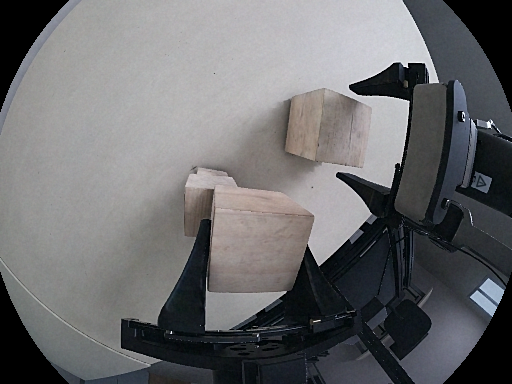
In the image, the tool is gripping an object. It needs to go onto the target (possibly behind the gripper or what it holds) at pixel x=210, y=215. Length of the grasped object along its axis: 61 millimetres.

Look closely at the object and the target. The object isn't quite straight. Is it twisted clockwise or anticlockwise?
clockwise
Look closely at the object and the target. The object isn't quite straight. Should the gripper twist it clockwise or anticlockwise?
anticlockwise
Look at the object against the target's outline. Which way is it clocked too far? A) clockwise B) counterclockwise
A
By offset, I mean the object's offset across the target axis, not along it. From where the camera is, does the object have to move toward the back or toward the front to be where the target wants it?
front
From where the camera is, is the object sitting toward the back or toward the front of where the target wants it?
back
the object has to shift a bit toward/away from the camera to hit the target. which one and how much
toward, 10.5 mm
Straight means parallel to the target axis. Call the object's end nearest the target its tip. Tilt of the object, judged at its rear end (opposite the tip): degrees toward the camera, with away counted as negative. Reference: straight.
5.8°
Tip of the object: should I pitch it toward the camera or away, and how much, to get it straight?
Toward, 5.8°
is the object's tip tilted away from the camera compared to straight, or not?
yes
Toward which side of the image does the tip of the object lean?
Right
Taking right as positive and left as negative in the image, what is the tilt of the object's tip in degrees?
1.6°
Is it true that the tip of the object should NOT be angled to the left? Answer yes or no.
no
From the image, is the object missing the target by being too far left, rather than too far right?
No
